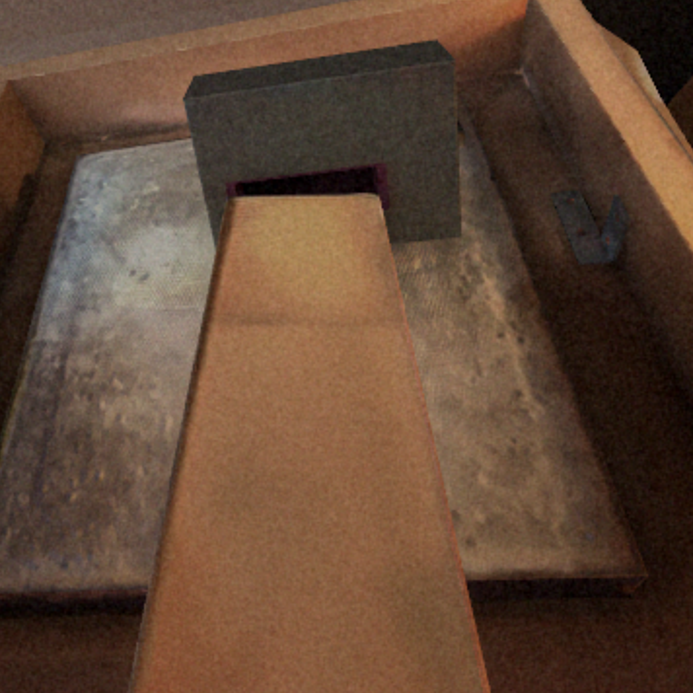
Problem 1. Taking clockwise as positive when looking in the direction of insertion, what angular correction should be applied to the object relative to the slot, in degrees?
-6°
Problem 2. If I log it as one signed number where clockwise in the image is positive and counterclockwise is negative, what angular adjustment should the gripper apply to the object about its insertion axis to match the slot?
-6°
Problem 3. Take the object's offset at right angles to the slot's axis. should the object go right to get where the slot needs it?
yes
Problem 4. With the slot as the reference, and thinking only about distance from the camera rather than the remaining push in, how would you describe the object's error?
Closer to the camera than the target
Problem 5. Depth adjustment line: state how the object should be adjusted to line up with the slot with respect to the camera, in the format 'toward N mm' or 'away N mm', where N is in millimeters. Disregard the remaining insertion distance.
away 2 mm
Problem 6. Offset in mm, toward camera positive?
2 mm
